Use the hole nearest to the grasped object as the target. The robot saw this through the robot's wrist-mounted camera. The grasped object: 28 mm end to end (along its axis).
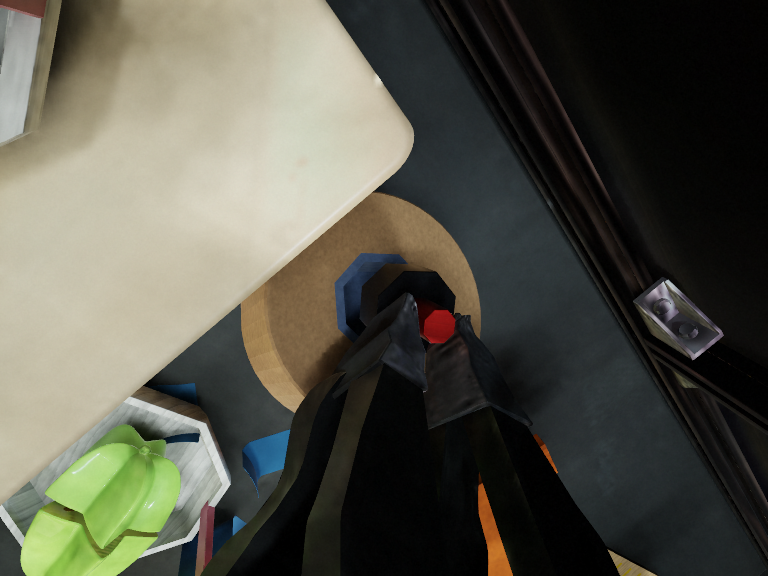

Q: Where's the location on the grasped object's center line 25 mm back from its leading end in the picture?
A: (433, 323)

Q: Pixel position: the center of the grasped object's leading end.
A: (397, 302)

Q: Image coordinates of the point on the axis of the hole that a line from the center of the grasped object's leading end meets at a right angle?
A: (396, 300)

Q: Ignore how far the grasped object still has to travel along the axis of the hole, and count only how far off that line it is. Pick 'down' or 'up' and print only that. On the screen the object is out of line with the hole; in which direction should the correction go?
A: up

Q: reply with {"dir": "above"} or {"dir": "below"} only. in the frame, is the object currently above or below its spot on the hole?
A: {"dir": "below"}

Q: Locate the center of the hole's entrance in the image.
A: (385, 304)

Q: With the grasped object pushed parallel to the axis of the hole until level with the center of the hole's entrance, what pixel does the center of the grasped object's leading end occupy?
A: (386, 306)

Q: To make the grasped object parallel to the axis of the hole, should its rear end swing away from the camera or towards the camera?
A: away

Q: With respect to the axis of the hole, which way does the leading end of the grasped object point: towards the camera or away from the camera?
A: away

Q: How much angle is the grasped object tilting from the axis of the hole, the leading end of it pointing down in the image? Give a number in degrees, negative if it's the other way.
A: -19

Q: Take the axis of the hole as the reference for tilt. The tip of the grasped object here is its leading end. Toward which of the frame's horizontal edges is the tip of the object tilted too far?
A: Toward the top edge
